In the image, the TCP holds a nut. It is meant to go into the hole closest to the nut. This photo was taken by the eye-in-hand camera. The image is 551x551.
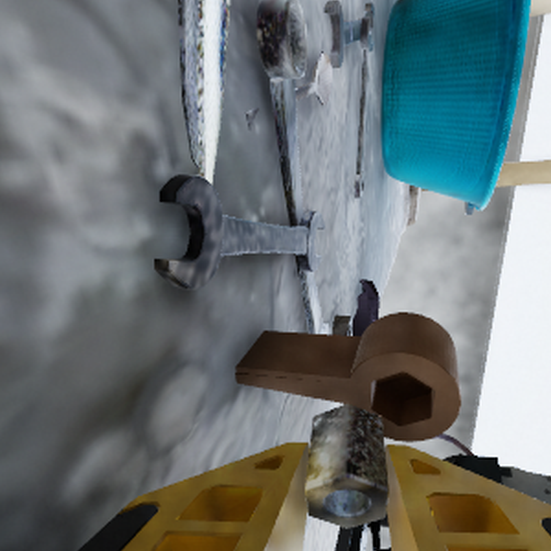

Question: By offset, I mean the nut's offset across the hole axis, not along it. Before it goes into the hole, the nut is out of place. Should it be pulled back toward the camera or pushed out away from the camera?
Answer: Pushed out
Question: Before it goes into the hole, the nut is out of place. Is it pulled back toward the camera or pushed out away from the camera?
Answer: Pulled back
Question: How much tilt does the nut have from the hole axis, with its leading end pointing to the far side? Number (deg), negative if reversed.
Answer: -5
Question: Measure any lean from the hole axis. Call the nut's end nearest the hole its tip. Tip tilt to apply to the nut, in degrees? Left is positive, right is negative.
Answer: -11°
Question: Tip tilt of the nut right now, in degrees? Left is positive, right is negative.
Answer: +11°
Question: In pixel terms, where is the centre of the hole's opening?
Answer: (401, 400)
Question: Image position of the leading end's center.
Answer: (347, 430)
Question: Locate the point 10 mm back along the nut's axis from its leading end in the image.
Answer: (347, 466)
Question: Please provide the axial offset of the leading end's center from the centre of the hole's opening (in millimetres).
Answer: 19 mm
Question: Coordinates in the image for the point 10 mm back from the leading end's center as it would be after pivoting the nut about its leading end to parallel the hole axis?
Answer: (339, 462)
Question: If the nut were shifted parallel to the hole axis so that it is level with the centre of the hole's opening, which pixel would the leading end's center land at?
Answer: (359, 384)
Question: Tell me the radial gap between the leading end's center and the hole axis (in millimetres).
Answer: 13 mm
